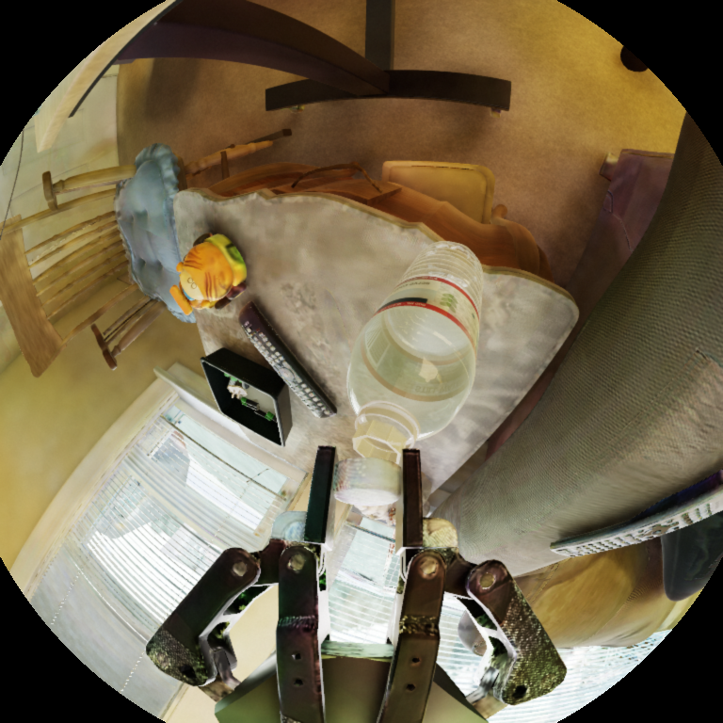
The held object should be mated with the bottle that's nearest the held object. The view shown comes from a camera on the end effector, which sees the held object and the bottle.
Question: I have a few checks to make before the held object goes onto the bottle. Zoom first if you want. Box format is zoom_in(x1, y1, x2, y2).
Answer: zoom_in(310, 420, 430, 540)
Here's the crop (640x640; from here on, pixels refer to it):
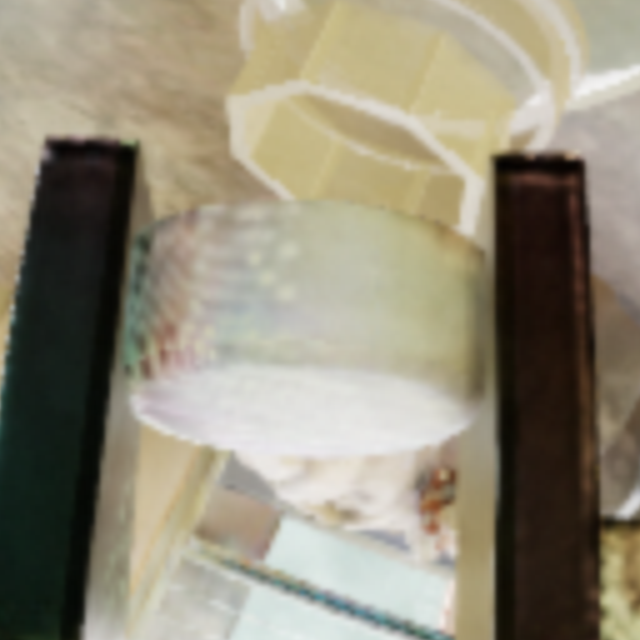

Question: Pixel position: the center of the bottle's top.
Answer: (352, 169)

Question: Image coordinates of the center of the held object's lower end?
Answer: (306, 273)

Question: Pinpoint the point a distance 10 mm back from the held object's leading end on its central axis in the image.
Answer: (300, 403)

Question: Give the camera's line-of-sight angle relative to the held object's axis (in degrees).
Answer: 68

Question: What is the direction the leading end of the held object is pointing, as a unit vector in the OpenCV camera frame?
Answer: [0.05, -0.71, 0.70]

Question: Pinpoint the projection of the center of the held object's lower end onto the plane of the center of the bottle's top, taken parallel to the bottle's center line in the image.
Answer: (351, 174)

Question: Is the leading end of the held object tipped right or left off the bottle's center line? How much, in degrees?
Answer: 20° left

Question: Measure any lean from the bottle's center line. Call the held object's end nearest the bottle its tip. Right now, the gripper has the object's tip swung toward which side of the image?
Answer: Left

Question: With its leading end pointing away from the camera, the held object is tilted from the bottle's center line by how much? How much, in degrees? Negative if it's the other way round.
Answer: 0
